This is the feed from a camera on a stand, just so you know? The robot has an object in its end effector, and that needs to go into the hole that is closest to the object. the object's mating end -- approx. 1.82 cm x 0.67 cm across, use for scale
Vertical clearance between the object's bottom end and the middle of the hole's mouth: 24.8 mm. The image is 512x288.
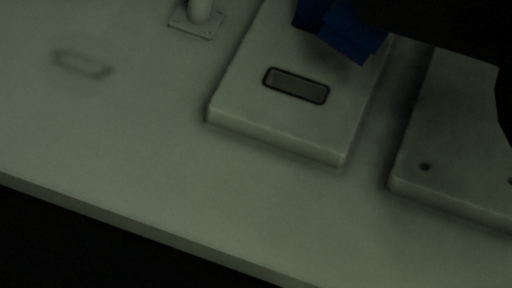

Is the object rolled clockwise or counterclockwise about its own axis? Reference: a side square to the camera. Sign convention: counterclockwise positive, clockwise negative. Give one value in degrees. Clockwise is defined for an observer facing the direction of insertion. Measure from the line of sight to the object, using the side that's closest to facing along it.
-1.3
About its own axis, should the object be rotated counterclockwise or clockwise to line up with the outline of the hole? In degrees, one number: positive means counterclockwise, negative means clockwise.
8.0
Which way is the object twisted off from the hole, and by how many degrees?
Clockwise, 8.0°
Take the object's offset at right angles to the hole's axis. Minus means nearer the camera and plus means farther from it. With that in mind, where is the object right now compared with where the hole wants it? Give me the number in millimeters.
-2.4 mm
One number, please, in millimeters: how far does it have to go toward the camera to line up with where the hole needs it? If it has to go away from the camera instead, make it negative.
-2.4 mm
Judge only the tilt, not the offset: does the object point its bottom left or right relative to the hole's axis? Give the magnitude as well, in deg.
left, 11.7°
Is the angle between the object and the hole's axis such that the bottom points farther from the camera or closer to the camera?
farther
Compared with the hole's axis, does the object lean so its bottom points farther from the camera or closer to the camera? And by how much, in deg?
farther, 7.8°
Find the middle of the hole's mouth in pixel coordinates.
[296, 85]
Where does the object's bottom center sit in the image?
[342, 45]
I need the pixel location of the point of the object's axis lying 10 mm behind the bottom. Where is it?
[354, 27]
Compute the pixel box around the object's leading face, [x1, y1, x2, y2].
[316, 24, 369, 67]
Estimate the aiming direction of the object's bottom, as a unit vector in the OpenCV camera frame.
[-0.33, 0.53, 0.78]
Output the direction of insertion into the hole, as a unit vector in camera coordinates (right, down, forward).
[-0.17, 0.69, 0.70]
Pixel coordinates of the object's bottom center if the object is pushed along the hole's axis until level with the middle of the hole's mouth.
[327, 99]
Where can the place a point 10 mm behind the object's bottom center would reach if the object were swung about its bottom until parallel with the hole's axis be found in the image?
[349, 23]
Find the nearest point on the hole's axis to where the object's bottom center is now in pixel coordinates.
[310, 32]
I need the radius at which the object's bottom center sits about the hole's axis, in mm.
12.0 mm
